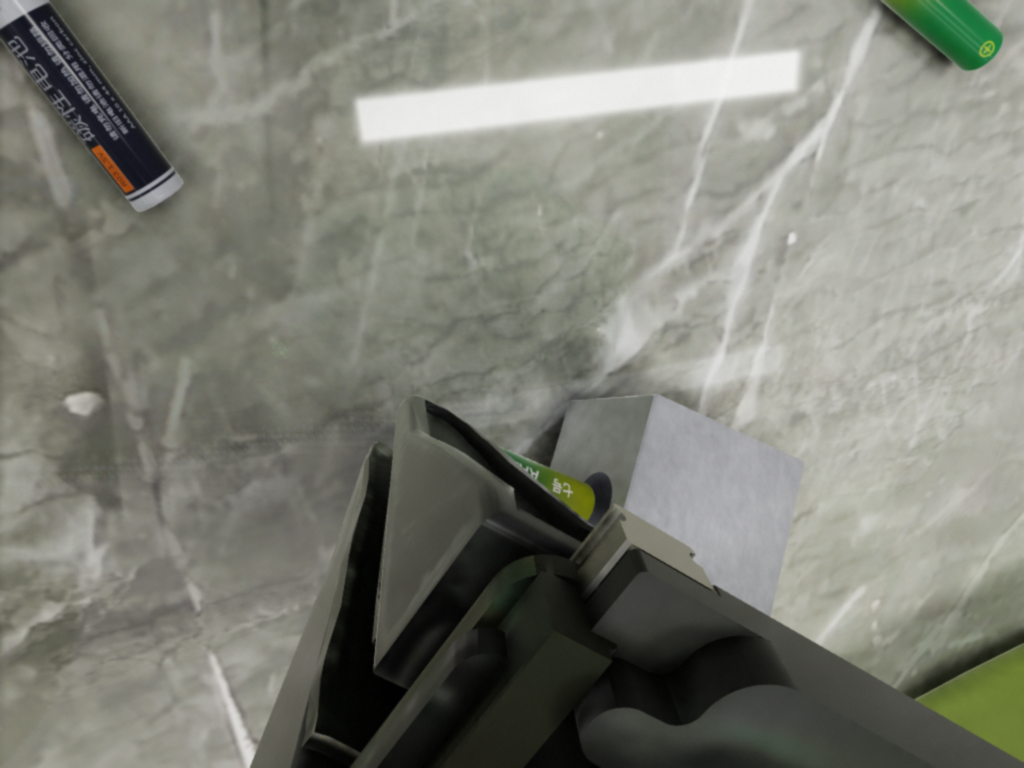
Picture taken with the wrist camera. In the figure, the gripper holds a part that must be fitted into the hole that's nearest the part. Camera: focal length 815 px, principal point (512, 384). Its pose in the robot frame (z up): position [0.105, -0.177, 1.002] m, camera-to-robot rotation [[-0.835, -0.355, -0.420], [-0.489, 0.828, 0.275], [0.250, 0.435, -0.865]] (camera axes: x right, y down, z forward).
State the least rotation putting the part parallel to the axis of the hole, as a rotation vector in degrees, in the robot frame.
[0, 7, 5]
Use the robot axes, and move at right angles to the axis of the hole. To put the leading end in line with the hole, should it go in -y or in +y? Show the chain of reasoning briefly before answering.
Move down in the image ≈ -1.8 mm, along [0.00, 0.91, 0.41]
Move away from the camera ≈ 0.0 mm, along [0.00, 0.41, -0.91]
y: -1.8 × 0.91 + 0.0 × 0.41 = -1.6 mm
So: -y
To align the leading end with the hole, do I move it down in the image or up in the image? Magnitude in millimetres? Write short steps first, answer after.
Leading end at (579, 506), hole at (592, 501)
Gap along the axis ≈ 2.7 mm
Pushed straight in, it lands at (589, 509)
Its miss has a component of 8.5 px down in the image
Scale that way ≈ 4.62 px/mm
Offset = 8.5 / 4.62 = 1.8 mm
So: 1.8 mm up
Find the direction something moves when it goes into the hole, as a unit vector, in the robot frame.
[-1.00, 0.00, 0.00]
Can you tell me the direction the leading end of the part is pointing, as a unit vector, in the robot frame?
[-0.99, 0.08, -0.12]
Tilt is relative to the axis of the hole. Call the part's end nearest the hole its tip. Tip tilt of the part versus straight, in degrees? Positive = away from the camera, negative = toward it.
+8°
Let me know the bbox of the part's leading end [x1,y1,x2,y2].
[563, 483, 596, 529]
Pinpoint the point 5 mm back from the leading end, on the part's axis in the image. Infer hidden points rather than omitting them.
(562, 499)
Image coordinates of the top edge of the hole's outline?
(602, 472)
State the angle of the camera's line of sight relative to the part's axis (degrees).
50
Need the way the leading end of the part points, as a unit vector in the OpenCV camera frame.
[0.76, 0.37, 0.54]
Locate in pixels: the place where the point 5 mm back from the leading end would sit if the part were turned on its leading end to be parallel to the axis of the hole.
(560, 499)
